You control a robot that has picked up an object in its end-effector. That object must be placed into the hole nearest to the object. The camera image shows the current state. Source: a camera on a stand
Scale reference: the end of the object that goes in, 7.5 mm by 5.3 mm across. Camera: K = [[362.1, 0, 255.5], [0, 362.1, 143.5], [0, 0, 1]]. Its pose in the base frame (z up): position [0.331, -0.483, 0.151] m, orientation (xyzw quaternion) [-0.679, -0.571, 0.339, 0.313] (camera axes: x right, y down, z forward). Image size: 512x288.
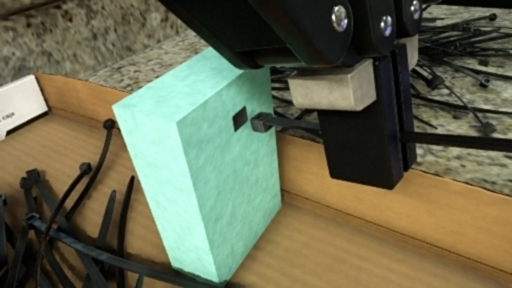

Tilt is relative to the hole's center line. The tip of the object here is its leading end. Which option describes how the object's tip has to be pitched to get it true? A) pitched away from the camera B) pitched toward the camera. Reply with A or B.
B
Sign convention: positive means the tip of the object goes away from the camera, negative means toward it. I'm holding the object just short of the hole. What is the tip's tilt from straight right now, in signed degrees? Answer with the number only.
13.6
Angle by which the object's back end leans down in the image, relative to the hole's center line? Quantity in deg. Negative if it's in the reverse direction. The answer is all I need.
-3.8
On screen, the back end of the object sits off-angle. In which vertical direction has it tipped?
Up
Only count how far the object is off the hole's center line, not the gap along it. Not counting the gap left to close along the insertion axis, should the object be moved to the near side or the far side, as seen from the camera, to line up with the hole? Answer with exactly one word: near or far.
far
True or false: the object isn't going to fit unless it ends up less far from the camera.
False
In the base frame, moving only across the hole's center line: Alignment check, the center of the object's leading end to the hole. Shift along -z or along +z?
-z
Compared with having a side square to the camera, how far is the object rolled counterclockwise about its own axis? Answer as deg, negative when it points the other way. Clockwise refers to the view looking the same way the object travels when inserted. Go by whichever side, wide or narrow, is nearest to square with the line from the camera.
34.4
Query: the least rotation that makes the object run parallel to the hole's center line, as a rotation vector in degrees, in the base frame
[-9, 7, 9]
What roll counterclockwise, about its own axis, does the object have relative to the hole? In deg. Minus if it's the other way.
0.9
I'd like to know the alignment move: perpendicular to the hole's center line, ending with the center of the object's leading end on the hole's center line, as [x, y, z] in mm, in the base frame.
[-1.1, 0.8, -1.6]
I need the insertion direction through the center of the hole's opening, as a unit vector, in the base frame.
[-0.61, -0.79, 0.00]
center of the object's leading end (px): [255, 120]
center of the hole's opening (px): [240, 118]
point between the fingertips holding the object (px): [371, 169]
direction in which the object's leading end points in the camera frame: [-0.73, -0.14, 0.67]
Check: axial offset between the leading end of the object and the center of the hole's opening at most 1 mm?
no
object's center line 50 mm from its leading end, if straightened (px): [387, 151]
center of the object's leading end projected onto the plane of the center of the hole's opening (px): [237, 116]
